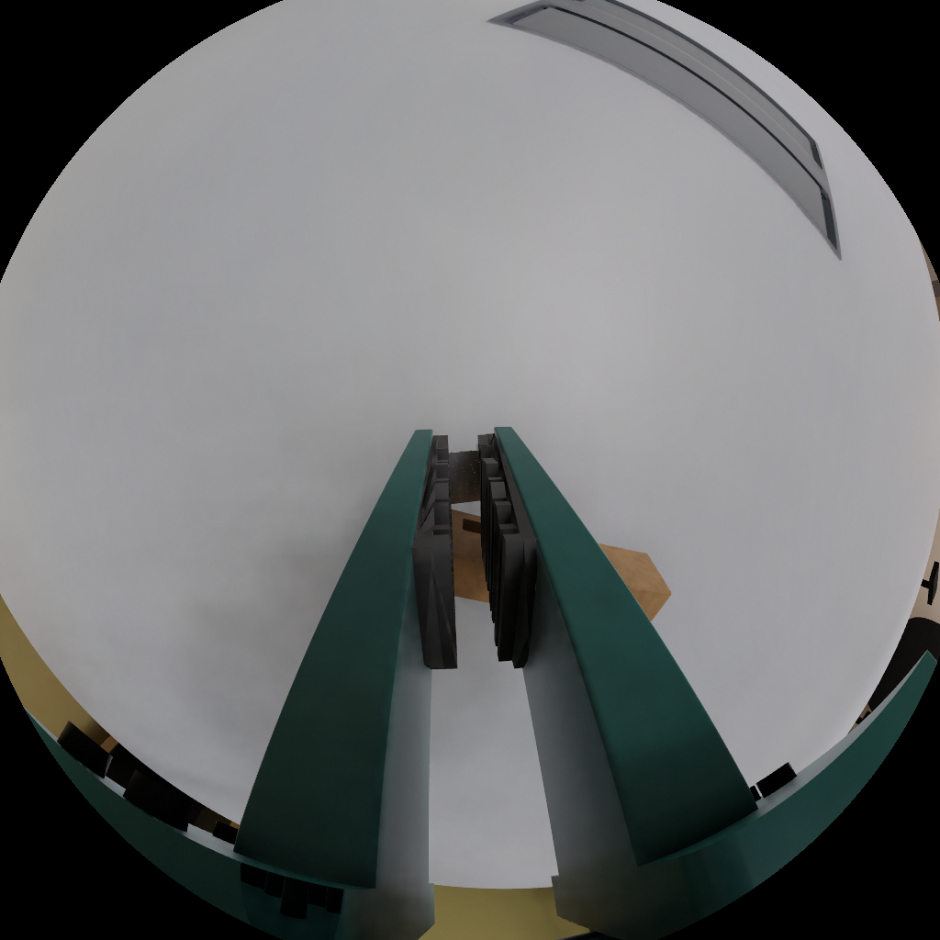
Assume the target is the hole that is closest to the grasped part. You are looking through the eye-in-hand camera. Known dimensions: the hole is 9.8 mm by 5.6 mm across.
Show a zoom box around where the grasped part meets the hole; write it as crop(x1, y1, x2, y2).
crop(390, 420, 530, 560)
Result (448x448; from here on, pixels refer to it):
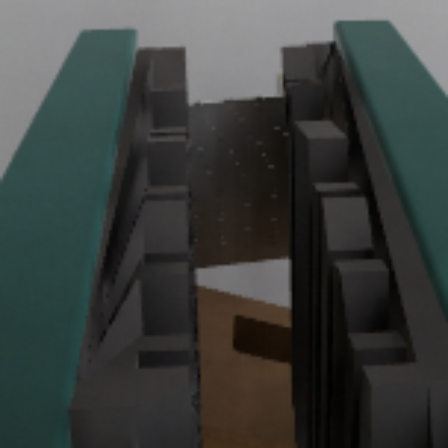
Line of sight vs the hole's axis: 58 degrees
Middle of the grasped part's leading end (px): (233, 249)
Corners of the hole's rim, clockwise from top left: (234, 314), (344, 340), (348, 378), (232, 350)
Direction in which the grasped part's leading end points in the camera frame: [0.02, 0.91, 0.42]
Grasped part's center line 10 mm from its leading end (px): (229, 132)
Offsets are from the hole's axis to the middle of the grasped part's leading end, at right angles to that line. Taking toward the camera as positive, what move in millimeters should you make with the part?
-1.8 mm
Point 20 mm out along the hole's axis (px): (365, 131)
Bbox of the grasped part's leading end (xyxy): [173, 229, 295, 270]
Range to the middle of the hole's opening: 9.4 cm
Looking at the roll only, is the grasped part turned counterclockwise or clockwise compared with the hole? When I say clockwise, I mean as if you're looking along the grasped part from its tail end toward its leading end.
Counterclockwise
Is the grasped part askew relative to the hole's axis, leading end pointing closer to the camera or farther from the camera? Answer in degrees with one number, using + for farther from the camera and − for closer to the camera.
4
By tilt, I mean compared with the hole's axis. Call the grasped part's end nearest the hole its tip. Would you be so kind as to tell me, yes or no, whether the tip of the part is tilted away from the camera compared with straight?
Yes
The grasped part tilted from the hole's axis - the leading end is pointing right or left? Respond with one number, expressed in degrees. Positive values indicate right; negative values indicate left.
16
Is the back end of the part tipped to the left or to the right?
left
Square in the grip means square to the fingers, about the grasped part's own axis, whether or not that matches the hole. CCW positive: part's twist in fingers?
+9°
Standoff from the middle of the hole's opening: 7.9 mm
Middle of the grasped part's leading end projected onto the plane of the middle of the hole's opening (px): (208, 330)
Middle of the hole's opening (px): (290, 345)
